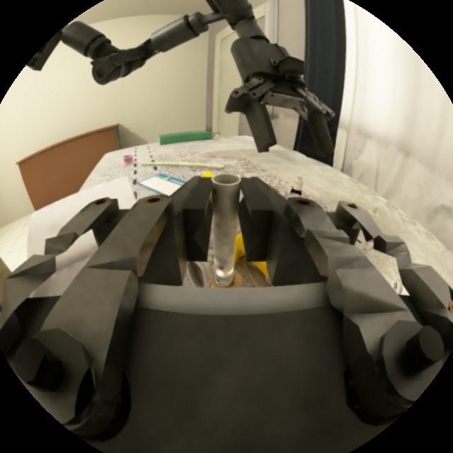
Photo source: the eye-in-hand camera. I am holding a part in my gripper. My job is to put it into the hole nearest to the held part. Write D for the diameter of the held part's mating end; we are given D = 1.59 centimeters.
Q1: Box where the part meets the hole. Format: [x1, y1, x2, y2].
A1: [180, 230, 280, 330]
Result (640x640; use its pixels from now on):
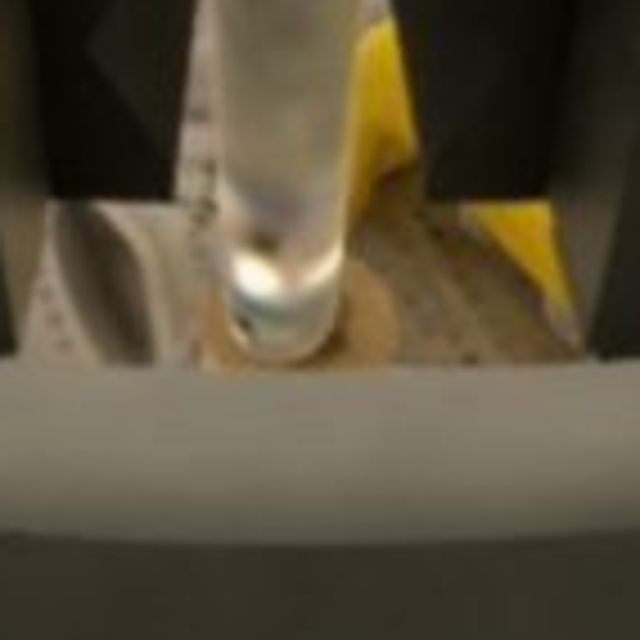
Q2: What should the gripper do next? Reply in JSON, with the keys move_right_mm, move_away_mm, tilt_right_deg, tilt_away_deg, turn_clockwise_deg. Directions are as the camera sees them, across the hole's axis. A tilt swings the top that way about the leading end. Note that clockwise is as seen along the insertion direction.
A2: {"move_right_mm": 2.9, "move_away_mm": 3.5, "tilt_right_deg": 1, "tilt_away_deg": 0, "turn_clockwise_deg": 0}
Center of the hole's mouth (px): (299, 318)
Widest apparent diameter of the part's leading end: 91 px
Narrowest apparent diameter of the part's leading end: 74 px
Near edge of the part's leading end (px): (276, 366)
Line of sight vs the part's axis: 35°
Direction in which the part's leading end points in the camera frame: [-0.03, 0.79, 0.61]
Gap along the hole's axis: 0.0020 m
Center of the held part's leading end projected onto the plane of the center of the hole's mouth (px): (279, 336)
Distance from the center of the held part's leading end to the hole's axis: 0.0045 m
